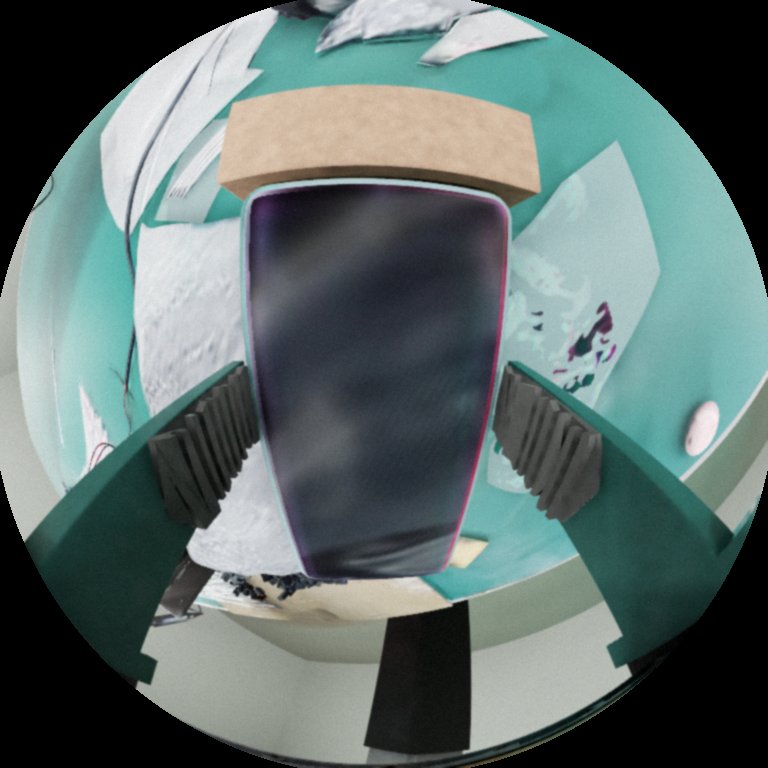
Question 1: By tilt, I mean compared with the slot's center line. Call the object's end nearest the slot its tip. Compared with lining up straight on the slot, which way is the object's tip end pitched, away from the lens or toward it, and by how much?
Toward the lens, 3°
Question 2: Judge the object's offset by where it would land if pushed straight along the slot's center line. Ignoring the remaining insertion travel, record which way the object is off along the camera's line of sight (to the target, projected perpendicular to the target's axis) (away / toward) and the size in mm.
Toward, 21.3 mm
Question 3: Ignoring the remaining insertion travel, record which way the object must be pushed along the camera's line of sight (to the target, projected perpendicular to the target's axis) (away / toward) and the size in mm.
Away, 21.3 mm
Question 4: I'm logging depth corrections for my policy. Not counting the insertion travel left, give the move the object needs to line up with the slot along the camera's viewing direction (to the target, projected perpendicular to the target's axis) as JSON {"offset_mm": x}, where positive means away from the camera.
{"offset_mm": 21.3}
